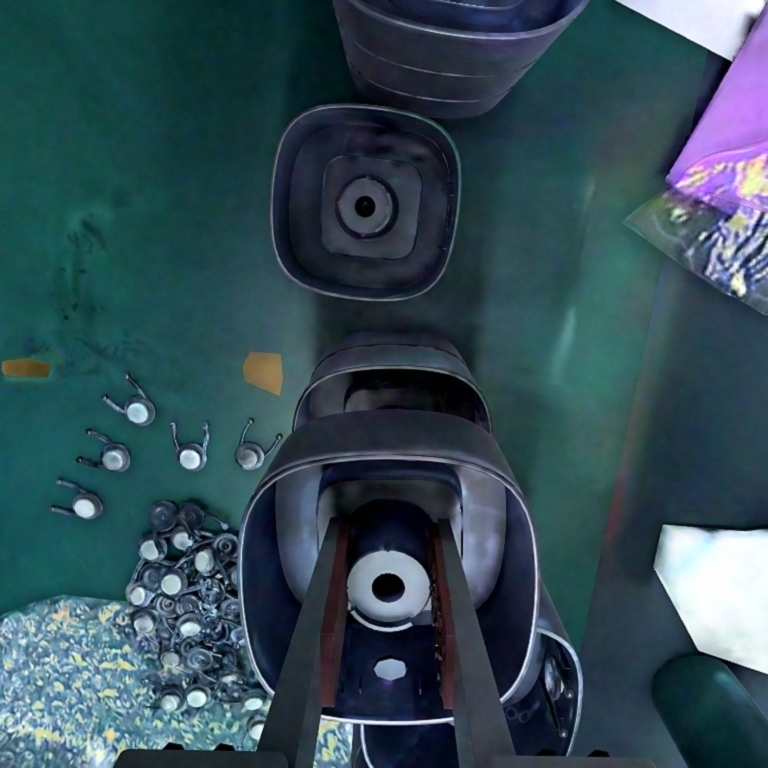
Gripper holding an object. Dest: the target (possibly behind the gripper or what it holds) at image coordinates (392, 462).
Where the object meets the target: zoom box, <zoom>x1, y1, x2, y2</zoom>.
<zoom>240, 290, 620, 670</zoom>
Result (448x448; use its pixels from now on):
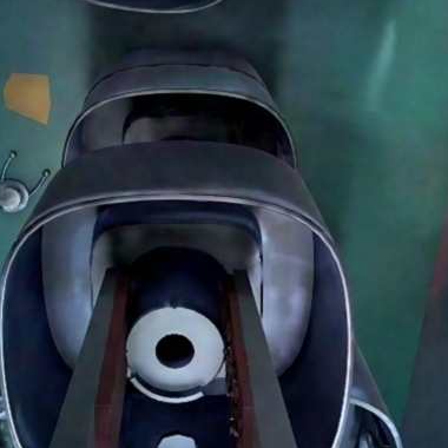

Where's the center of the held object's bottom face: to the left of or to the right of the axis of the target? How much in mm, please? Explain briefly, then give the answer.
Leading end at (177, 275), target at (180, 203)
Gap along the axis ≈ 43.7 mm
Pushed straight on, it lands at (176, 214)
Its miss has a component of 3.8 px to the left
Scale that way ≈ 2.88 px/mm
Offset = 3.8 / 2.88 = 1.3 mm
Answer: Left, 1.3 mm

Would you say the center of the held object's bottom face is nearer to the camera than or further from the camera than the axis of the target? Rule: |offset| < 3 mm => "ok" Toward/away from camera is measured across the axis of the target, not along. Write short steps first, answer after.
Leading end at (177, 275), target at (180, 203)
Gap along the axis ≈ 43.7 mm
Pushed straight on, it lands at (176, 214)
Its miss has a component of 11.6 px further from the camera
Scale that way ≈ 2.68 px/mm
Offset = 11.6 / 2.68 = 4.3 mm
Answer: Further
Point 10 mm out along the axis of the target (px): (180, 214)
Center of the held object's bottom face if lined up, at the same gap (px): (181, 261)
